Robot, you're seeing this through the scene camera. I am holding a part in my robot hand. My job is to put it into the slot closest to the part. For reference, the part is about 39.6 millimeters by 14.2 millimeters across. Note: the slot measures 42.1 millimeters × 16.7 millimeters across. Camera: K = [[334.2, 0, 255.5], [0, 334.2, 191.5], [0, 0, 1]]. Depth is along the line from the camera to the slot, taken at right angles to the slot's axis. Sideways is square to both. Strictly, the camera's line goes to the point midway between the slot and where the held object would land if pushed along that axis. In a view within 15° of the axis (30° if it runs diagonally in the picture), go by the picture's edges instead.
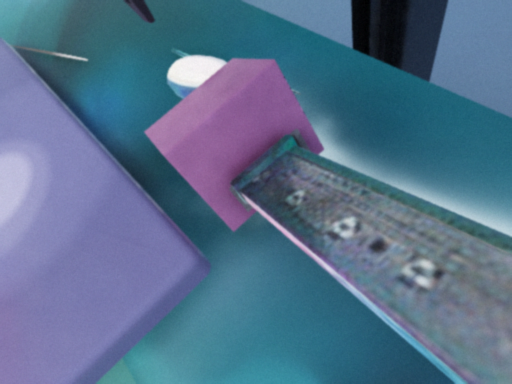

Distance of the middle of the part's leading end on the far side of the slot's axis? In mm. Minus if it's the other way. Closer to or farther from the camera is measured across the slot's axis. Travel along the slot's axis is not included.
-6.5

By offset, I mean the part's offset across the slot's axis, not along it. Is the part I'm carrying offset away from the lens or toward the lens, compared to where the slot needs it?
It's offset toward the lens.

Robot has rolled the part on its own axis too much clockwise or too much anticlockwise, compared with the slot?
clockwise

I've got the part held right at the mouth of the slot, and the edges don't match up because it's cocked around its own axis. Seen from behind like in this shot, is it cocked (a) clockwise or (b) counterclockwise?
a

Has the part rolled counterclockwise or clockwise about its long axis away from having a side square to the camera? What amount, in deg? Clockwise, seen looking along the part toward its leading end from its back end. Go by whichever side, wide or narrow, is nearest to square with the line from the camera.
clockwise, 21.6°

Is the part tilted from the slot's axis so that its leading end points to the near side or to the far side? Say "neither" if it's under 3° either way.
neither

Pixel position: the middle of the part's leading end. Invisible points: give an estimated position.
(264,167)

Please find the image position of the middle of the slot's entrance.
(272,170)

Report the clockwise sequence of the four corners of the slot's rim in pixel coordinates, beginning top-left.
(234,185), (293,133), (307,156), (251,206)

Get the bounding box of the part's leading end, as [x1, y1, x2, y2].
[228, 132, 297, 200]

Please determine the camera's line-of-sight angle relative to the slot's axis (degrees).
33.8°

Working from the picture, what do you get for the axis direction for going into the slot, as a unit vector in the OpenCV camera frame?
[-0.44, -0.34, 0.83]

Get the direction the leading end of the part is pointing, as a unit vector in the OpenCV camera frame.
[-0.45, -0.35, 0.82]

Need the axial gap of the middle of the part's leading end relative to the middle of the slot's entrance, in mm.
1.7 mm

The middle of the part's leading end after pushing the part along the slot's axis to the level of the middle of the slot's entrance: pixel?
(262,166)

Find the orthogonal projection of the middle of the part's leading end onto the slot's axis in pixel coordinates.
(273,171)

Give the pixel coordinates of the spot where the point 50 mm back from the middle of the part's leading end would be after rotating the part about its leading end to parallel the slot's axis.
(321,201)
